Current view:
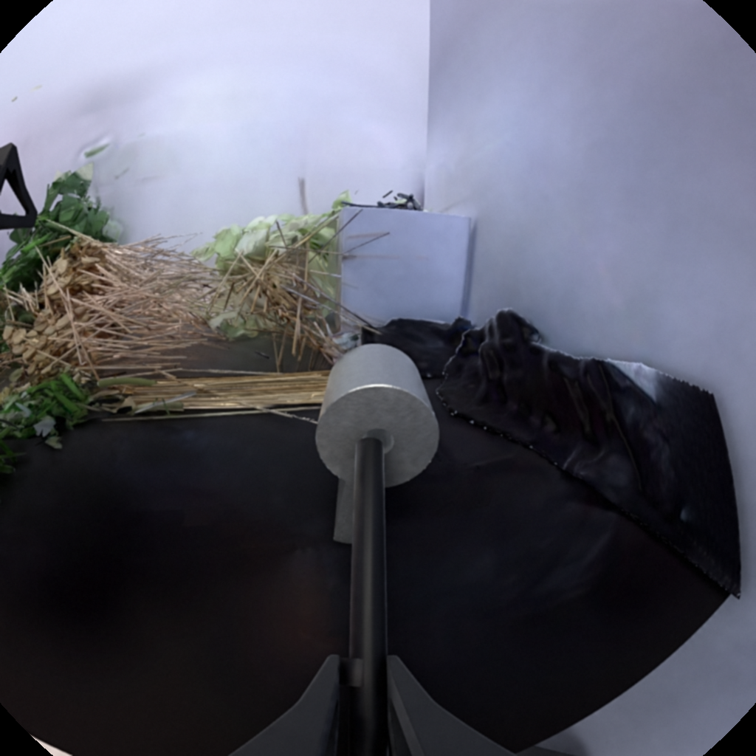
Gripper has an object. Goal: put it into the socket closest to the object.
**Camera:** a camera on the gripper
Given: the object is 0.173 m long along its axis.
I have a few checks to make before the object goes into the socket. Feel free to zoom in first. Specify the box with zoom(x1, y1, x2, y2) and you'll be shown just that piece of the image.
zoom(280, 420, 420, 560)
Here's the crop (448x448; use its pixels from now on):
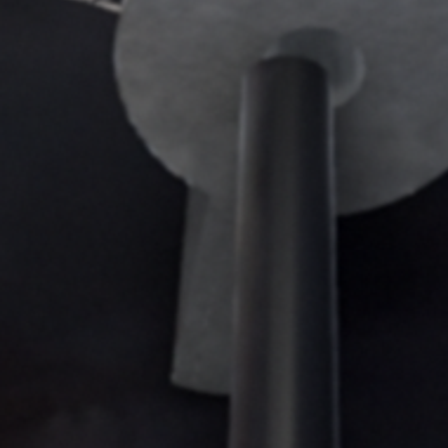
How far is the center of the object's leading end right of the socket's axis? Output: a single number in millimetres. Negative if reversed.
-3.8
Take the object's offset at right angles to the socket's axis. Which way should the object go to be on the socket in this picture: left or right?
right
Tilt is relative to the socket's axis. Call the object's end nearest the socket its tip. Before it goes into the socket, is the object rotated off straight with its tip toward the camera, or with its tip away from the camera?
It's rotated with its tip toward the camera.
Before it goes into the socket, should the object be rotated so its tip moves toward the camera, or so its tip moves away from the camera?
It should be rotated so its tip moves away from the camera.
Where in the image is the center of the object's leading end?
(287, 80)
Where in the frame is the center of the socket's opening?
(313, 70)
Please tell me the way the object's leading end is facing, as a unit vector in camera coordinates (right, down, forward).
[0.00, -0.68, 0.73]
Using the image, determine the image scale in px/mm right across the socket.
7.0
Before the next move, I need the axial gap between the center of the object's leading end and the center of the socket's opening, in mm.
2.4 mm
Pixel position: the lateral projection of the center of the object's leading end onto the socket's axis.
(313, 79)
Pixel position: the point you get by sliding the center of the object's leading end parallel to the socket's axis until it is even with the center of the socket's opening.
(286, 71)
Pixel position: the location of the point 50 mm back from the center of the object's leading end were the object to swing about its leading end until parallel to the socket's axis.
(294, 346)
